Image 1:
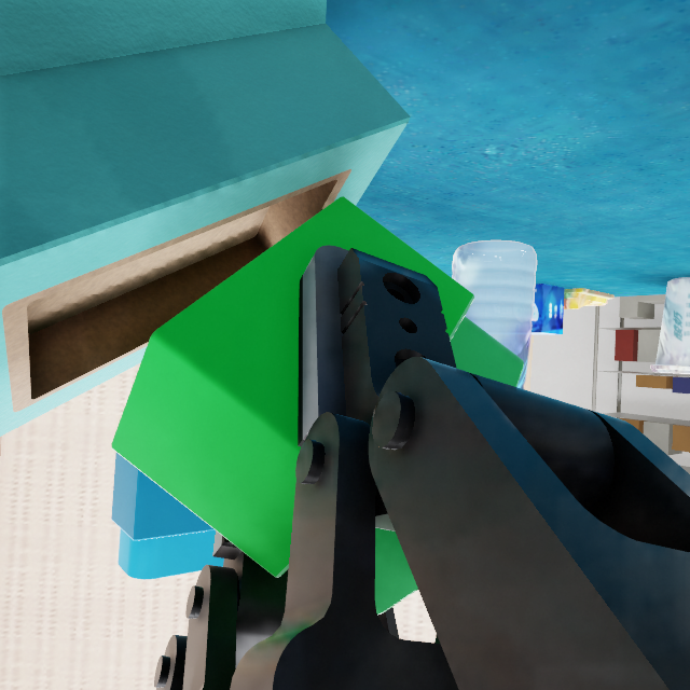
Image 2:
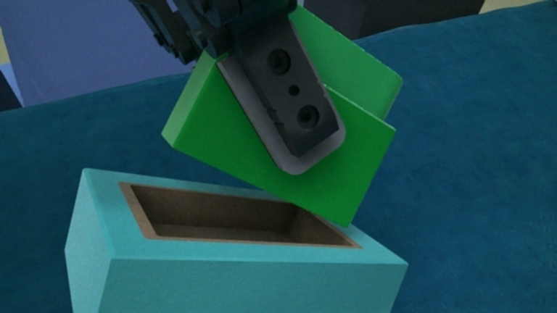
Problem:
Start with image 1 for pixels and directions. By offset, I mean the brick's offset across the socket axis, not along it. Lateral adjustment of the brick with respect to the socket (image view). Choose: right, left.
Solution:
Left
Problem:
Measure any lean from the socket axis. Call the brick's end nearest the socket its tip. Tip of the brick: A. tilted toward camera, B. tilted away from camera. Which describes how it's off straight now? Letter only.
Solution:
A
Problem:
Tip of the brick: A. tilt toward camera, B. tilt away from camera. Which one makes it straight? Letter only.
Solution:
B
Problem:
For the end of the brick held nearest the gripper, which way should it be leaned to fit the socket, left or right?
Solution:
left
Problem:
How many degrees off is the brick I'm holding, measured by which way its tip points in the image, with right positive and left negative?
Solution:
-14°
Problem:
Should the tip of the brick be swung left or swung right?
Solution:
It should be swung right.
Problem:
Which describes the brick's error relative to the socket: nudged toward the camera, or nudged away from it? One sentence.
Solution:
It's nudged toward the camera.
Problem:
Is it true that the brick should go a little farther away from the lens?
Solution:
Yes
